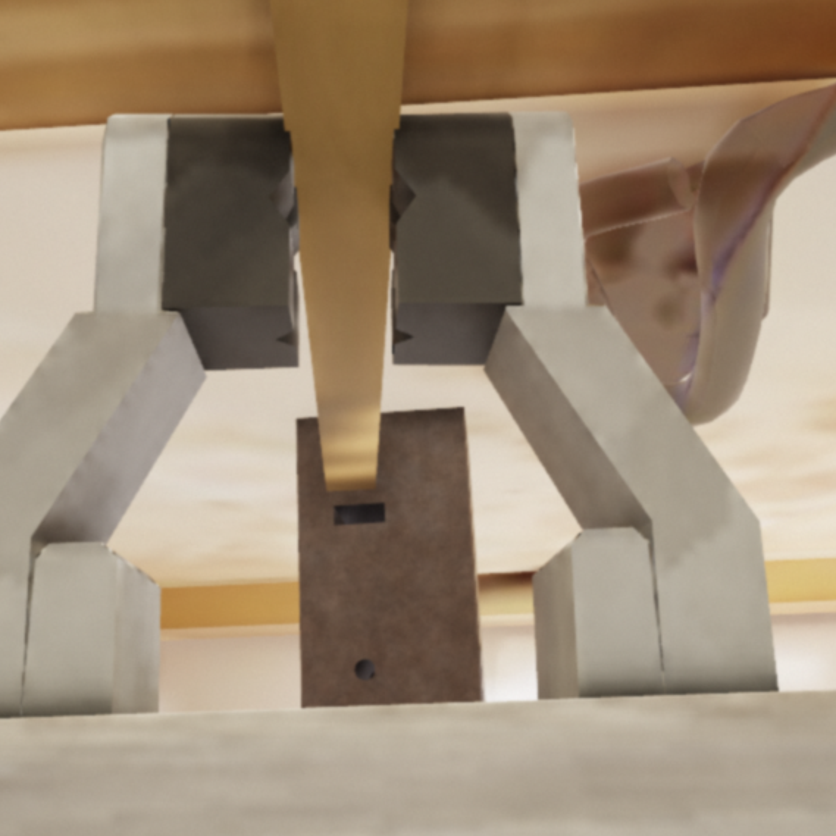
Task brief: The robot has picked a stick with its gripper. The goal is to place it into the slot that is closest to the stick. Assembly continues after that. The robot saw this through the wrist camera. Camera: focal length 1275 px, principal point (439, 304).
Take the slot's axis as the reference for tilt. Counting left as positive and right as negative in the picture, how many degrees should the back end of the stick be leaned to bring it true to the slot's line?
6°

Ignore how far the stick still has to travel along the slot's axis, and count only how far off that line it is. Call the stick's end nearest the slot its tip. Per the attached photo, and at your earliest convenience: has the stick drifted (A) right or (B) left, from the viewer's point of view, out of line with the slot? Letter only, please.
B

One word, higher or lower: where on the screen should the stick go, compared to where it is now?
lower

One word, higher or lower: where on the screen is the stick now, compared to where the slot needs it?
higher
